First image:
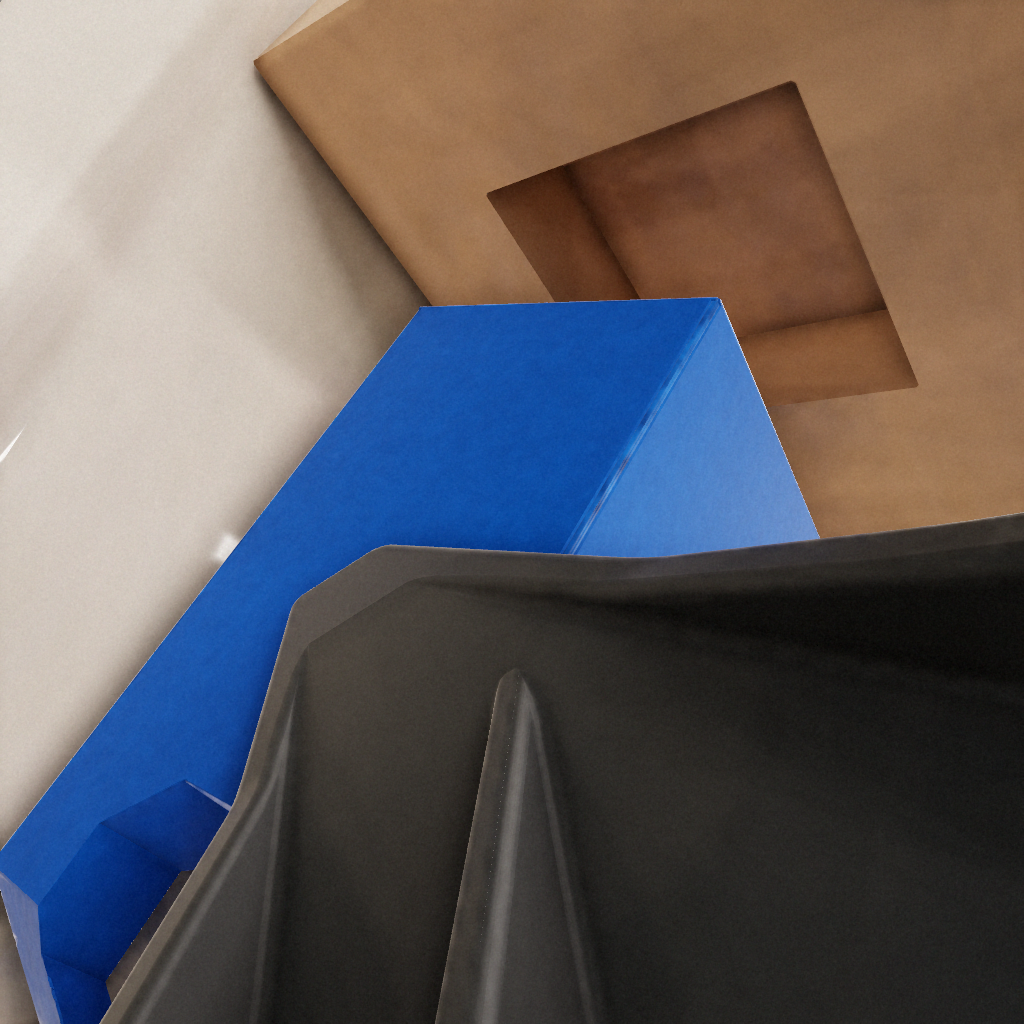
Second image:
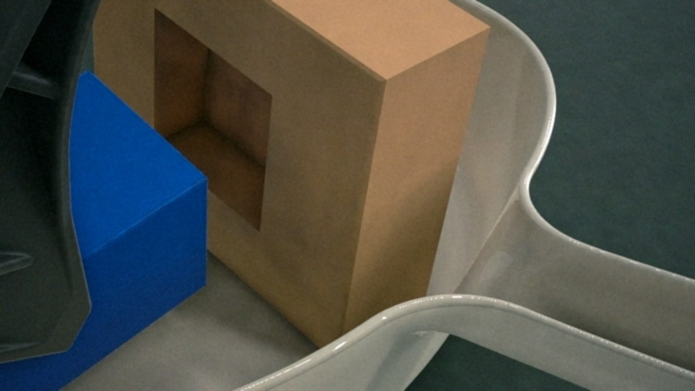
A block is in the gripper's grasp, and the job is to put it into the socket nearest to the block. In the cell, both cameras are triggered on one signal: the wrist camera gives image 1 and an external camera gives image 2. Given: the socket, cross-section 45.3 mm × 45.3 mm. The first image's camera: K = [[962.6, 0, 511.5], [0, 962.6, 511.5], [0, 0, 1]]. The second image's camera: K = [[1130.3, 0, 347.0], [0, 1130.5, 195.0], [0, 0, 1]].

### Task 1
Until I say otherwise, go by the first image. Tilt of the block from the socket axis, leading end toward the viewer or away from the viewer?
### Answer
Toward
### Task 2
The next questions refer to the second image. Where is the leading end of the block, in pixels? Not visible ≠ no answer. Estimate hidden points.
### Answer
(149, 180)
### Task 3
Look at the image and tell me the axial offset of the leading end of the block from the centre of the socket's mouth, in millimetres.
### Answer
22
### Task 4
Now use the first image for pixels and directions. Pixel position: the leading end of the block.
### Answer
(623, 432)
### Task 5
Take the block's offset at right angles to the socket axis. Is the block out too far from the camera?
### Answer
Yes
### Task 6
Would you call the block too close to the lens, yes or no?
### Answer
No
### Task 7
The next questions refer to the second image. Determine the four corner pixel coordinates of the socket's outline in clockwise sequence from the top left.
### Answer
(154, 7), (272, 95), (259, 232), (153, 143)
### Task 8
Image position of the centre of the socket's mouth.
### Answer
(207, 121)
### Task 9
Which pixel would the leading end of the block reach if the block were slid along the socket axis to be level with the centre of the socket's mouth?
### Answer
(218, 146)
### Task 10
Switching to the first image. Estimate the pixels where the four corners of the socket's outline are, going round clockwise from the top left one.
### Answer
(484, 193), (794, 79), (919, 386), (634, 424)
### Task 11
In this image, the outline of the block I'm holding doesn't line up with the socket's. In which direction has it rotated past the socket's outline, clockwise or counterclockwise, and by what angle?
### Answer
Clockwise, 6°.
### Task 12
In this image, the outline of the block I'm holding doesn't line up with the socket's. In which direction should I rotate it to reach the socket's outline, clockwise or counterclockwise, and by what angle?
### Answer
Counterclockwise, 6°.
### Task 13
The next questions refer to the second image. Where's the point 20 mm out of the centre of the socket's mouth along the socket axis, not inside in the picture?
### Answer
(145, 151)
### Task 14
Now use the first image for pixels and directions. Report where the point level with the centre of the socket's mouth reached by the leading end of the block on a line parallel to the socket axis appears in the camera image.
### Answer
(677, 320)
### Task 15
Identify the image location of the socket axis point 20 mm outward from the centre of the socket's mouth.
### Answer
(648, 390)
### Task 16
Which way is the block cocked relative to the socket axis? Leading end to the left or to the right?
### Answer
Right
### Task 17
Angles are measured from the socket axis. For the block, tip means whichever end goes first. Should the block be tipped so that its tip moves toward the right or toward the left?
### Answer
Its tip should move toward the left.
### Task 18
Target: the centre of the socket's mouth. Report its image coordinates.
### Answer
(697, 288)
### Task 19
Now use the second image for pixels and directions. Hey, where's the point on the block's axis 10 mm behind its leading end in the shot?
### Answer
(116, 201)
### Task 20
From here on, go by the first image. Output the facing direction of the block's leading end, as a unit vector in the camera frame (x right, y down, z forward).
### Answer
[0.49, -0.77, 0.42]
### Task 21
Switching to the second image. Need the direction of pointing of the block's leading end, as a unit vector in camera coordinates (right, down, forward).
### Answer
[0.70, -0.51, 0.49]
